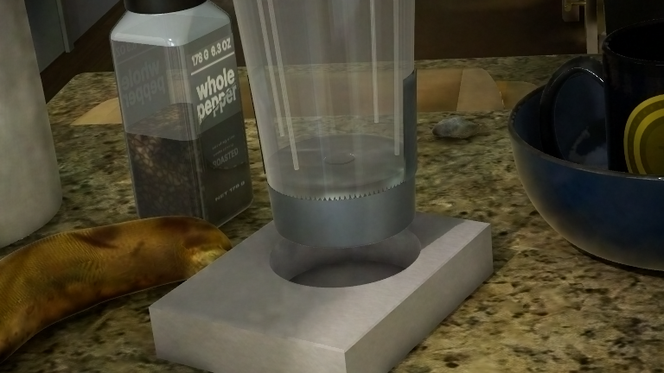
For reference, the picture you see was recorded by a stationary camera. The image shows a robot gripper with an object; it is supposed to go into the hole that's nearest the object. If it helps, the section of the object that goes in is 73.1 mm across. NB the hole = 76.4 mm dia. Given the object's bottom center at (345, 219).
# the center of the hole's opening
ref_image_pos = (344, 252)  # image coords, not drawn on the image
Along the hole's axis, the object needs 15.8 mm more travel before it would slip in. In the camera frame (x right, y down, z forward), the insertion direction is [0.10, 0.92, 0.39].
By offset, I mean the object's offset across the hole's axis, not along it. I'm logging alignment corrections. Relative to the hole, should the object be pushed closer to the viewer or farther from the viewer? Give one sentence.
It should be pushed closer to the viewer.

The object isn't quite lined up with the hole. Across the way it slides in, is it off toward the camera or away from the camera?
away

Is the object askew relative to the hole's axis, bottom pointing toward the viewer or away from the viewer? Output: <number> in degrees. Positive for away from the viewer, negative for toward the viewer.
-1

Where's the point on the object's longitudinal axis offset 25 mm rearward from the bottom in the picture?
(340, 173)

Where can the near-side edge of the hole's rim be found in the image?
(348, 286)

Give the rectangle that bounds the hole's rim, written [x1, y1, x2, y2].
[269, 220, 421, 287]

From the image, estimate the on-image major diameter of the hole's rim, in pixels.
152 px

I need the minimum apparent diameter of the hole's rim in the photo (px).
66 px

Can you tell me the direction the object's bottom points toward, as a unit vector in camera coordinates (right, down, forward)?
[0.09, 0.92, 0.38]

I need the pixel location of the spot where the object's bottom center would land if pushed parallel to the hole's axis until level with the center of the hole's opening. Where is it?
(348, 247)
